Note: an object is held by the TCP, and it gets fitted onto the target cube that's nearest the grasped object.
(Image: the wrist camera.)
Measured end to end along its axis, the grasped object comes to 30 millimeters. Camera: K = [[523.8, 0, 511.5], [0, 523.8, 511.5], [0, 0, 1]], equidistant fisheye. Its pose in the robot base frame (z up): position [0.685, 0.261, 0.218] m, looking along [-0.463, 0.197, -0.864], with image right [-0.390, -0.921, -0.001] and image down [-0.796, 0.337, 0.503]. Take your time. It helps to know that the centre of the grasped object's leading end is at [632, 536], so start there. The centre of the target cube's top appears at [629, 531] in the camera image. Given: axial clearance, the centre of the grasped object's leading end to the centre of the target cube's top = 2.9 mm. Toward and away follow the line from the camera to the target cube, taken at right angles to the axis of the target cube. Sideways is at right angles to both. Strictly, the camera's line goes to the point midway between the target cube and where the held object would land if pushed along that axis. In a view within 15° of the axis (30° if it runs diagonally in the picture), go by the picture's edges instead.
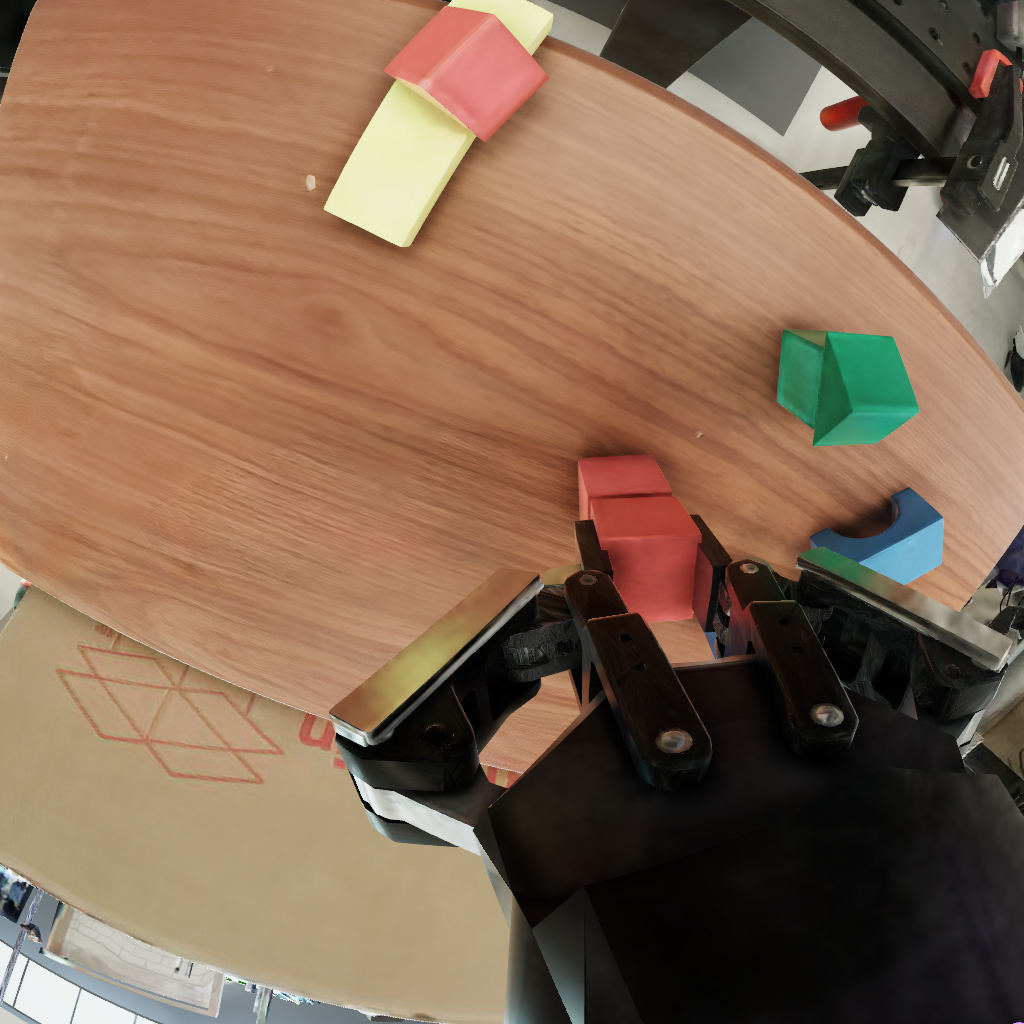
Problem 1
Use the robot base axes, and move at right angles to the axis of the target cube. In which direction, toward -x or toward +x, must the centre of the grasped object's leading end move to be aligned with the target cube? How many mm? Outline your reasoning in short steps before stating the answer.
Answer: Move to the right ≈ -0.3 mm, along [0.00, -1.00, 0.00]
Move away from the viewer ≈ -0.5 mm, along [-1.00, 0.00, 0.00]
x: -0.3 × 0.0 + -0.5 × -1.0 = 0.5 mm
Final answer: 0.5 mm +x
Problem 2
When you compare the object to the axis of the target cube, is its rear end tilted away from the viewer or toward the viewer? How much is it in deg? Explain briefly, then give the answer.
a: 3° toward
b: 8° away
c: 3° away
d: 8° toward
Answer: If it were straight, the object would be seen about 35° from end-on
It's seen about 27° from end-on
Its rear end leans 35 - 27 = 8° toward the viewer, so its leading end points away from the viewer
Final answer: d
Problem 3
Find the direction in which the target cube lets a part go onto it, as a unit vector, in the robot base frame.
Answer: [0.00, 0.00, -1.00]
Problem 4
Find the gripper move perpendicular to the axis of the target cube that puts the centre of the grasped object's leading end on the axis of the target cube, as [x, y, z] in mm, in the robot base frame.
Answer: [0.5, 0.3, 0.0]
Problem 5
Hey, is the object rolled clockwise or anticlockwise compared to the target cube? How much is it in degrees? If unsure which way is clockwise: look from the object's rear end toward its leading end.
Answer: 1° clockwise
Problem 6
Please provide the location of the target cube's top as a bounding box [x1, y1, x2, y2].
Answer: [587, 490, 673, 569]
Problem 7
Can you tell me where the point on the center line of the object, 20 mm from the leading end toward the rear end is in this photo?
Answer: [644, 564]
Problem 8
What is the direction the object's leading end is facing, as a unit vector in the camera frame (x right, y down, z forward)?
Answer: [0.03, -0.38, 0.93]
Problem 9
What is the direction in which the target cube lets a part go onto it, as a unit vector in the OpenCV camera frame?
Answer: [0.00, -0.50, 0.86]
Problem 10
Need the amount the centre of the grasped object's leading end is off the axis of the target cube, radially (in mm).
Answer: 0.6
